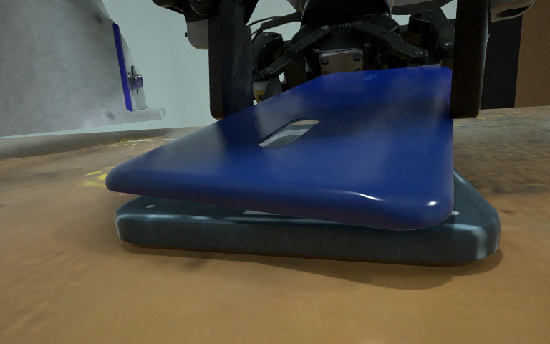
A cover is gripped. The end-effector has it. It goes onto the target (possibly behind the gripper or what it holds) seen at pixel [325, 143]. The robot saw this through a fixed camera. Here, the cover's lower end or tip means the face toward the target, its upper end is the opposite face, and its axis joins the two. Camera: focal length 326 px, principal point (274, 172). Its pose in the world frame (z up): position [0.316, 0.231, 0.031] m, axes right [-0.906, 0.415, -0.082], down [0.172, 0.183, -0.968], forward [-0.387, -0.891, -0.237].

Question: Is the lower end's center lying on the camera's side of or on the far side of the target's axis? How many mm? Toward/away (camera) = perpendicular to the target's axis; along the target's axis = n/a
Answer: Hard to tell from this view: probably between 11 mm to the camera's side and 1 mm to the far side. I'd look again from closer, or from another side.
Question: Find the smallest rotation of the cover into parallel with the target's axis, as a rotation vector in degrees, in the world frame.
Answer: [6, -5, 0]
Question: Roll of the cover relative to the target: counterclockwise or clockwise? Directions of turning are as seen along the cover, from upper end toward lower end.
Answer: clockwise
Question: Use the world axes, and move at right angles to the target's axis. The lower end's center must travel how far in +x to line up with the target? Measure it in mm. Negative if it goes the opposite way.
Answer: +4
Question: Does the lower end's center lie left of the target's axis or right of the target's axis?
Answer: right
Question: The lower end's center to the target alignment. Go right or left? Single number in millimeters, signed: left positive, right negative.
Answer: +7
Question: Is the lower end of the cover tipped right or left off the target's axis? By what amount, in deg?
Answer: right, 1°
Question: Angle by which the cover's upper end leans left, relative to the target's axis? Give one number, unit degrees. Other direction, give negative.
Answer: +1
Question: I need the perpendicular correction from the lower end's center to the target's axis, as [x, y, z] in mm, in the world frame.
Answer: [3.9, -6.4, 0.0]
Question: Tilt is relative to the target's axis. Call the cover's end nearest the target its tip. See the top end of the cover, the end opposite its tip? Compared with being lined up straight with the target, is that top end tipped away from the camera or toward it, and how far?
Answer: Toward the camera, 8 degrees.
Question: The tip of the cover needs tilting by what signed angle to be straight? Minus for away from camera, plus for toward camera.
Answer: +8°
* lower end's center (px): (341, 108)
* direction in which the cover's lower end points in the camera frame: [0.12, 0.92, 0.37]
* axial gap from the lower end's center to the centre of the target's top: 14 mm
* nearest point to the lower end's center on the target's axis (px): (324, 109)
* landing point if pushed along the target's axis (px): (342, 143)
